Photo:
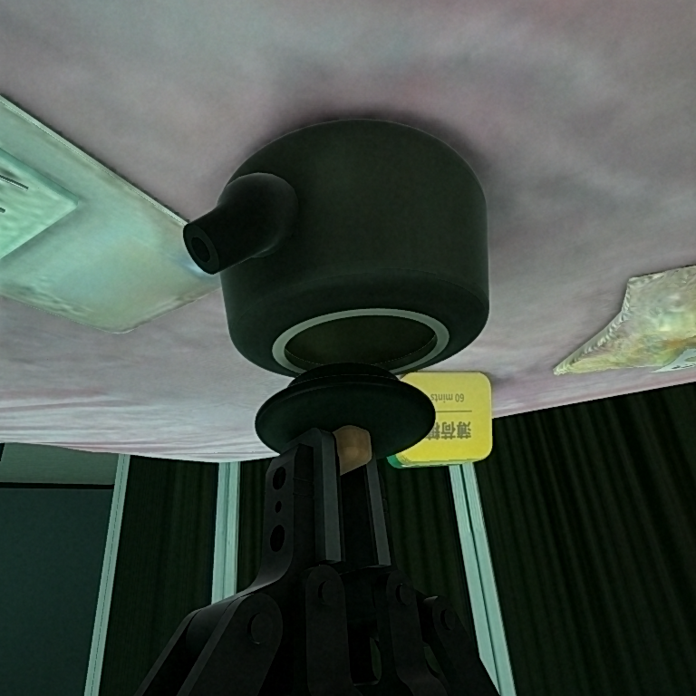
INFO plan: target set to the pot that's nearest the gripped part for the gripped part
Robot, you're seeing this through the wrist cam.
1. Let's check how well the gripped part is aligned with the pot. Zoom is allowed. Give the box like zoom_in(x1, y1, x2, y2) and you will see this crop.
zoom_in(150, 250, 510, 610)
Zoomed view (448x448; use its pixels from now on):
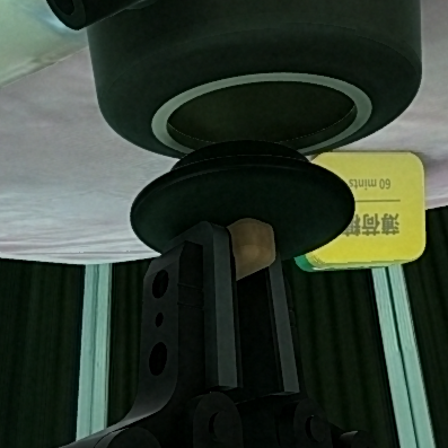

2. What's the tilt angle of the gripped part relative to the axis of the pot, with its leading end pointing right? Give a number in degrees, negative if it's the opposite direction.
0

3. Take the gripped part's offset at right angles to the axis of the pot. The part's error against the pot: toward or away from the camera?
Away

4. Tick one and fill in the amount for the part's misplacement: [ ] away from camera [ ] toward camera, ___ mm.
Away from camera, 14.1 mm

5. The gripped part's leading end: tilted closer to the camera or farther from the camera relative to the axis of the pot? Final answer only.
Farther

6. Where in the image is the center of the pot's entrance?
x=262, y=125

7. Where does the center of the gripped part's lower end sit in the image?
x=241, y=181

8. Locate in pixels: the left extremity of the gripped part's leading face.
x=167, y=187

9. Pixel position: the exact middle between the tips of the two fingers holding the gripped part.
x=220, y=270

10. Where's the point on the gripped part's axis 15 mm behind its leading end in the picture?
x=244, y=230

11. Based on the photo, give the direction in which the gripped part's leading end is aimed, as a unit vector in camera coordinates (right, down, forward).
[-0.06, -0.79, 0.61]

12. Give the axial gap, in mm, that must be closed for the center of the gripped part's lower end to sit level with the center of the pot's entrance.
11.0 mm

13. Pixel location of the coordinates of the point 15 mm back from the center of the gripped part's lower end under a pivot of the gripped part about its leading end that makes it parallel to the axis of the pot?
x=244, y=234

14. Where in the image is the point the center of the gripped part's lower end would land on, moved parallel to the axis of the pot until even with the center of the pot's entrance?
x=238, y=145
